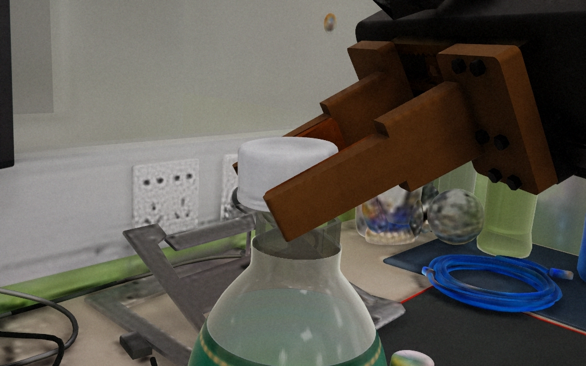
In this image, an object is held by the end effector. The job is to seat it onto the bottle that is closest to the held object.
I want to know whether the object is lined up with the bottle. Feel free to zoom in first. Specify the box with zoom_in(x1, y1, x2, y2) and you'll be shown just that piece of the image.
zoom_in(180, 80, 380, 280)
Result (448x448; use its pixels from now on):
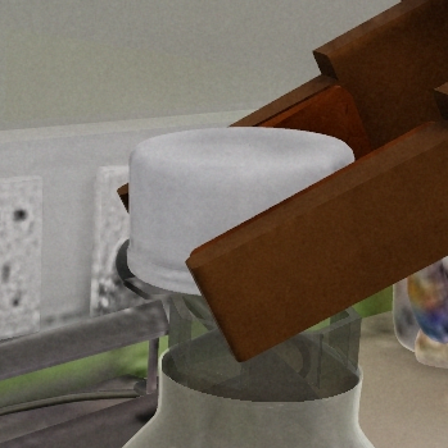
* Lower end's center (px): [242, 263]
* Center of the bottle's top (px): [264, 306]
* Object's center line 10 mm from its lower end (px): [242, 190]
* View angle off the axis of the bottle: 73.3 deg
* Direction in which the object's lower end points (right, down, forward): [0.01, 0.97, 0.26]
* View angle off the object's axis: 73.5 deg
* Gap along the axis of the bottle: 4.2 mm
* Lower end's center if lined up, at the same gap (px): [266, 274]
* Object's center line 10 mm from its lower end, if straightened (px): [246, 190]
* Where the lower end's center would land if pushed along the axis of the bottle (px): [240, 294]

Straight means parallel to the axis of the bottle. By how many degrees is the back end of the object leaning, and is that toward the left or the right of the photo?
3.7°, toward the left.

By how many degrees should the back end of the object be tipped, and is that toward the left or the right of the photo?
3.7°, toward the right.

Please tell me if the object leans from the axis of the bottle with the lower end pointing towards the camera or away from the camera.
Away

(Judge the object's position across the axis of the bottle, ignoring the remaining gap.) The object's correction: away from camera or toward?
Toward the camera.
